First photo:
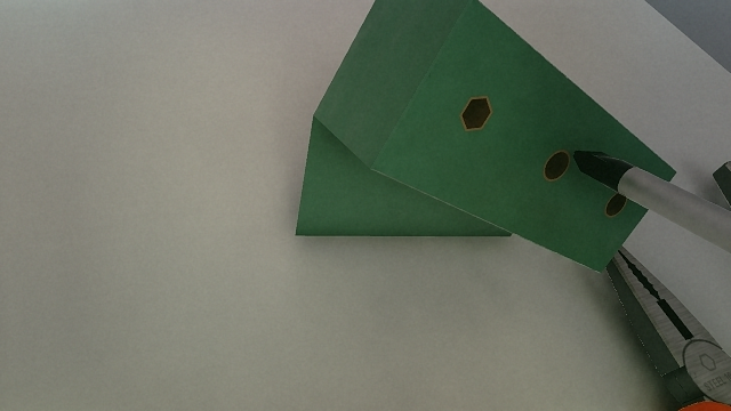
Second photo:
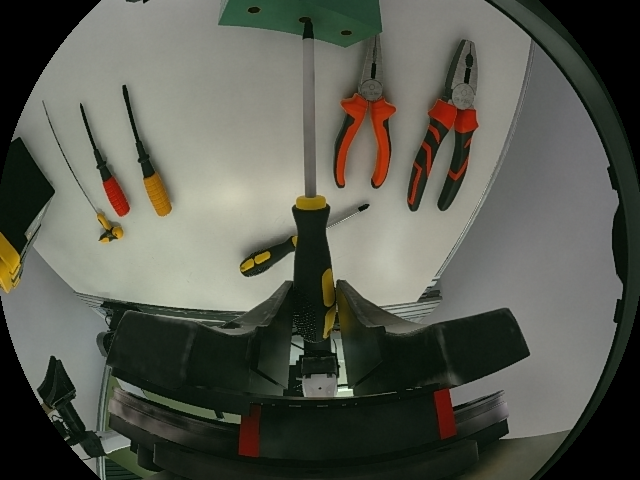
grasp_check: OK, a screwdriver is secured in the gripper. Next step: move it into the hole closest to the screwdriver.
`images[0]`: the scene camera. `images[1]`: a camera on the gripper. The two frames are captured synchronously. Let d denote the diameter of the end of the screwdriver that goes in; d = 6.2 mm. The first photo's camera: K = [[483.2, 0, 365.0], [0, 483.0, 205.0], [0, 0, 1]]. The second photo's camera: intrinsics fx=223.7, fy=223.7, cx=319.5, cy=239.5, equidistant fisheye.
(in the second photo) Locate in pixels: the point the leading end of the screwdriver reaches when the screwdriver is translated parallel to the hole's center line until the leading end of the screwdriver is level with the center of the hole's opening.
(308, 16)
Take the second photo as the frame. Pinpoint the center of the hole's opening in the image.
(304, 19)
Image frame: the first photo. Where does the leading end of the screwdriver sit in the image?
(576, 153)
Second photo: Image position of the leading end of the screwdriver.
(308, 20)
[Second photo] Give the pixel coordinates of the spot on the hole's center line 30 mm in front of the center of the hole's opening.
(305, 62)
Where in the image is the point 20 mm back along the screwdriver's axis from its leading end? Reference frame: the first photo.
(653, 193)
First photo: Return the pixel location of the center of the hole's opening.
(556, 165)
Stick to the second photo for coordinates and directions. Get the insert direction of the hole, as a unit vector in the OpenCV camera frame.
[-0.02, -0.92, -0.39]
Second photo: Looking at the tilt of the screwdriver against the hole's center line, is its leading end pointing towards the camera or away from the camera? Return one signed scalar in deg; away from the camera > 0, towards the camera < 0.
-1
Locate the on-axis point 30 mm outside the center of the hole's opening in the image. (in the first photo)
(674, 229)
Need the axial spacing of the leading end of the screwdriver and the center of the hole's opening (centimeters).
0.30
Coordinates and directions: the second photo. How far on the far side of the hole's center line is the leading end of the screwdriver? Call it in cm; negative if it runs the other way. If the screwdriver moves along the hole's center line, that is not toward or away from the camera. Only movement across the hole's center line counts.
-0.40
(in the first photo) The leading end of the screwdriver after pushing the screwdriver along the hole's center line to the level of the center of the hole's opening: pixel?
(566, 149)
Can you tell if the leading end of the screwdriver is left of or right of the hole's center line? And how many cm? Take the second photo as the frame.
0.17 cm right
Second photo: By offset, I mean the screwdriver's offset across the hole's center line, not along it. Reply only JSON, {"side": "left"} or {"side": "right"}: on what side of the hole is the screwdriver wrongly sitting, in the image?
{"side": "right"}
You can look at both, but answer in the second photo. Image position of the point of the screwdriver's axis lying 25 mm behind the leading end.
(308, 56)
